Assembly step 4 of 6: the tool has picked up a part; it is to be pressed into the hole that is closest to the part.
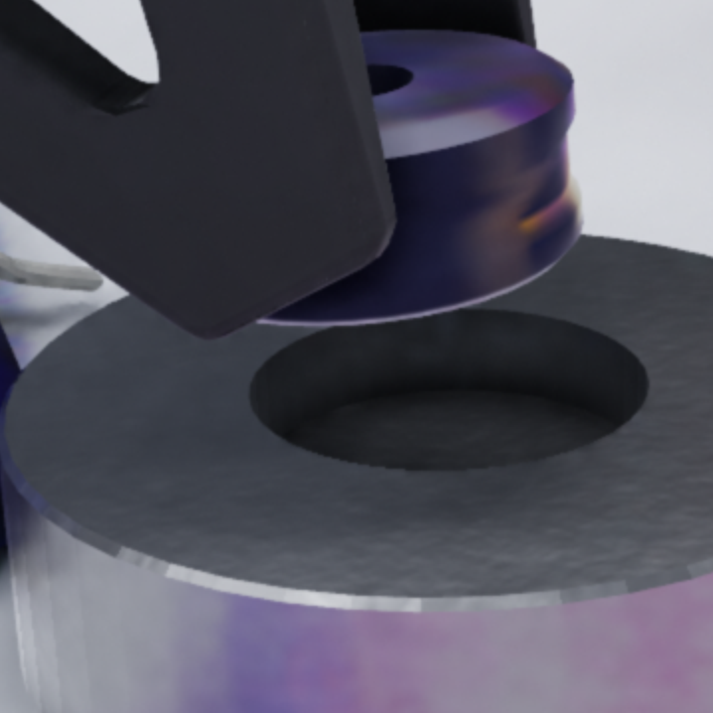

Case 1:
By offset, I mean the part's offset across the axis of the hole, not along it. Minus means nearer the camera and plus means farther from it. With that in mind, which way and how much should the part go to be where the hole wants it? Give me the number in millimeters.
+11.9 mm
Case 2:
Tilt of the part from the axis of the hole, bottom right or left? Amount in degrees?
3° right
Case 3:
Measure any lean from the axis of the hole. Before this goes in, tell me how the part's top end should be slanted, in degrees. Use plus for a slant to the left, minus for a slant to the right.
-3°
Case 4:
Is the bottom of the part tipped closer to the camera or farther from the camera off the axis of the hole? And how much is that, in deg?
1° closer
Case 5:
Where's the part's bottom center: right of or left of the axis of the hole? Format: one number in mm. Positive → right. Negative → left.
-5.0
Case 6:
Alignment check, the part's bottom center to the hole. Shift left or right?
right
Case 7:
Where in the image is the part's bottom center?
x=367, y=252
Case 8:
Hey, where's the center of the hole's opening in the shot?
x=447, y=383
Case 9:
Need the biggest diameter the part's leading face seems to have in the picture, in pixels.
430
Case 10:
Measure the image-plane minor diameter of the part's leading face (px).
142
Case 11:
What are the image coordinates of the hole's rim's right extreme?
x=648, y=376
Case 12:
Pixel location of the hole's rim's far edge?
x=442, y=308
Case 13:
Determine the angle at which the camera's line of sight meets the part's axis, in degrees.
71
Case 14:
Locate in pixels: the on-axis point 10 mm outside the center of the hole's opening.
x=443, y=252
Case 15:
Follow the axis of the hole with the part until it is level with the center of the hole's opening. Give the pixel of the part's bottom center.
x=376, y=458
